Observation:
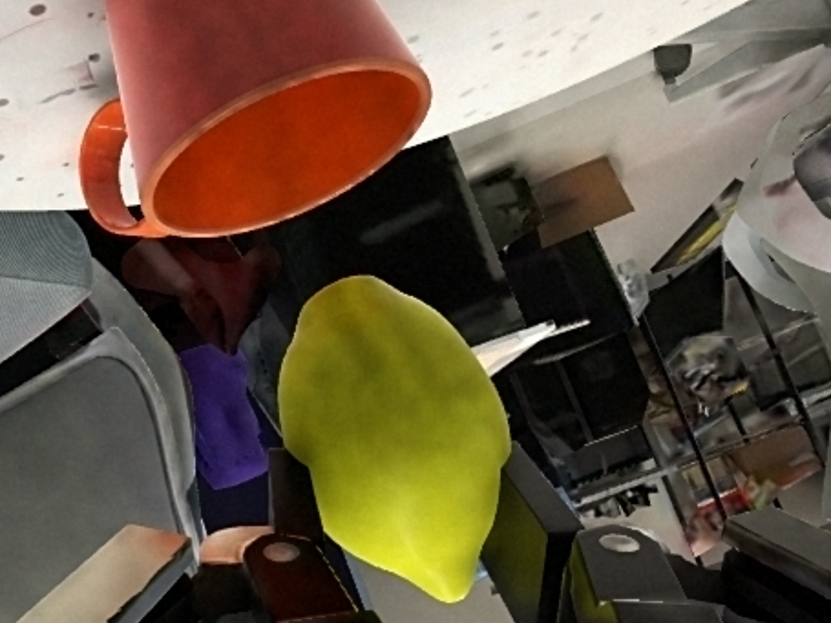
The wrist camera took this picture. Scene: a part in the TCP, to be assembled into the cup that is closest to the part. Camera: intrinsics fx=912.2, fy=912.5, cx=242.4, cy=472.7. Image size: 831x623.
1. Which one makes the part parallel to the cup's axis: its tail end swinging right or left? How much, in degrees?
1 degree right
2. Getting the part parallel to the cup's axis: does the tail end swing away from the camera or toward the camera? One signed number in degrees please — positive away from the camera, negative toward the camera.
-4
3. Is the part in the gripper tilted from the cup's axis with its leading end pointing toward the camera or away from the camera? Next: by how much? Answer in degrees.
4 degrees toward
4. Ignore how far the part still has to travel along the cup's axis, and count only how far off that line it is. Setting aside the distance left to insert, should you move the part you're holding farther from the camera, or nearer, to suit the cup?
Farther
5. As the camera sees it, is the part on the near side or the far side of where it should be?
the near side
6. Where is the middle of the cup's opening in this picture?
(287, 162)
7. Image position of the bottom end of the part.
(336, 283)
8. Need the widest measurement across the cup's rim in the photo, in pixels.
291
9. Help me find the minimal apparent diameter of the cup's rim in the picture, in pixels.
116
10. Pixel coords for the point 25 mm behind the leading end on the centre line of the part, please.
(384, 412)
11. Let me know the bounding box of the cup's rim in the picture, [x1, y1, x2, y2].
[153, 72, 421, 233]
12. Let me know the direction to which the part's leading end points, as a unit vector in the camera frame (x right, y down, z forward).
[-0.34, -0.94, 0.04]
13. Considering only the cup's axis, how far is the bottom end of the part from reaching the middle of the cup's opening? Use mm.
26 mm
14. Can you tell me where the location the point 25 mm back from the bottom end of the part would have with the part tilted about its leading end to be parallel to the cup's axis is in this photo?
(386, 410)
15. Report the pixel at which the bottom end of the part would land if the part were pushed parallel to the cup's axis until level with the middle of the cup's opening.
(285, 154)
